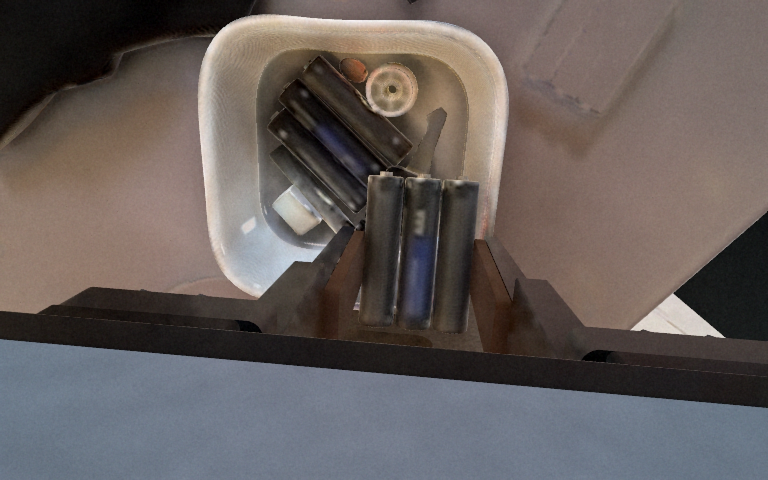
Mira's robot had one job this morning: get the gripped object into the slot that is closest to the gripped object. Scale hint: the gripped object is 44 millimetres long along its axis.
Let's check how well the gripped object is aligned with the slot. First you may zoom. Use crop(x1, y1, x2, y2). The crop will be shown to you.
crop(290, 120, 640, 470)
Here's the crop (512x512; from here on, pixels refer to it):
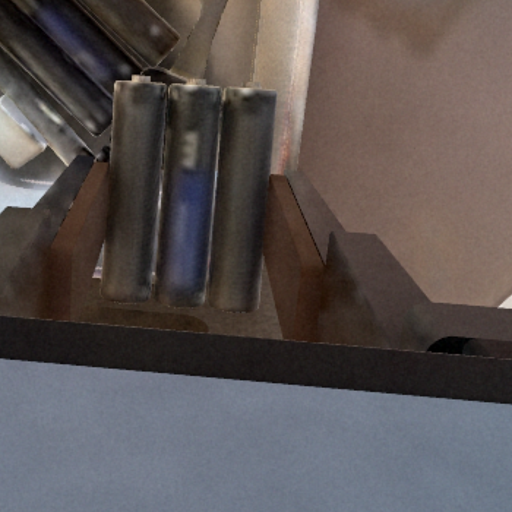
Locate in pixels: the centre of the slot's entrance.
(132, 323)
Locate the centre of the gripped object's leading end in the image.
(178, 302)
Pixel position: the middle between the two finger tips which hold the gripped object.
(186, 203)
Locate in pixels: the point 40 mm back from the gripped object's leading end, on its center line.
(194, 101)
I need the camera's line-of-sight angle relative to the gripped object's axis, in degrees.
73°
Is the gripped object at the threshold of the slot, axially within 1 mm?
No
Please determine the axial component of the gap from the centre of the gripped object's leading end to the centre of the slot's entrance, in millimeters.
11.4 mm
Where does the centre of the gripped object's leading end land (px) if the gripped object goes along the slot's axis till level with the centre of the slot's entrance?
(174, 350)
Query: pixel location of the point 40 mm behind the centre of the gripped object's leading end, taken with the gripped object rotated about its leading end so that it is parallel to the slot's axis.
(194, 109)
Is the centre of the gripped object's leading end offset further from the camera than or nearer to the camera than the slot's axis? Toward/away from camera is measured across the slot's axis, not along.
Nearer
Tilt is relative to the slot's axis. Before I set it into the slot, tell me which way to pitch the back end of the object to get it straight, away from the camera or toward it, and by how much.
Toward the camera by 14°
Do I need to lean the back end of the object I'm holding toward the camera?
Yes.
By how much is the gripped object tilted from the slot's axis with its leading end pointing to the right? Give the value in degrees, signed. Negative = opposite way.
0
